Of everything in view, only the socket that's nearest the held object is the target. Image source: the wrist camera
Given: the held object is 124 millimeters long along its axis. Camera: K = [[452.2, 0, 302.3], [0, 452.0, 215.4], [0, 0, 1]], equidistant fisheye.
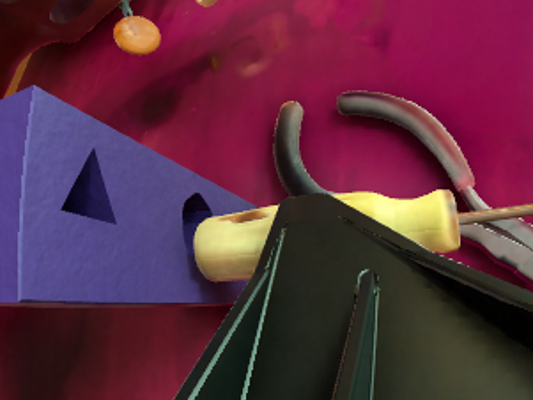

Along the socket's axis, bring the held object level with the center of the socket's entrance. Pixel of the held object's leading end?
(195, 251)
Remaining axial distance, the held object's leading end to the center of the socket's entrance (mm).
3.4 mm
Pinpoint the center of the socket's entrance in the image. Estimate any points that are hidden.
(199, 228)
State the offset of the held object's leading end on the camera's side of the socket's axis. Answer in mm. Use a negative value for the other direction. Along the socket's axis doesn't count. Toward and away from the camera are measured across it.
4.1
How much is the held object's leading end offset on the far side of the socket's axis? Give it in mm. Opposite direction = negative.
-4.1
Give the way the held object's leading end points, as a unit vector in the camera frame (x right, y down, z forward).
[-0.97, 0.13, 0.23]
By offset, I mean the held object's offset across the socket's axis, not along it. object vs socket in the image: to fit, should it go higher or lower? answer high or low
high
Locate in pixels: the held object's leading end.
(206, 250)
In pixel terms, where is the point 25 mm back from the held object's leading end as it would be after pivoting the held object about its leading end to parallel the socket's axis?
(292, 241)
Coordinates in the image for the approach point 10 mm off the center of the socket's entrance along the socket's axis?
(231, 224)
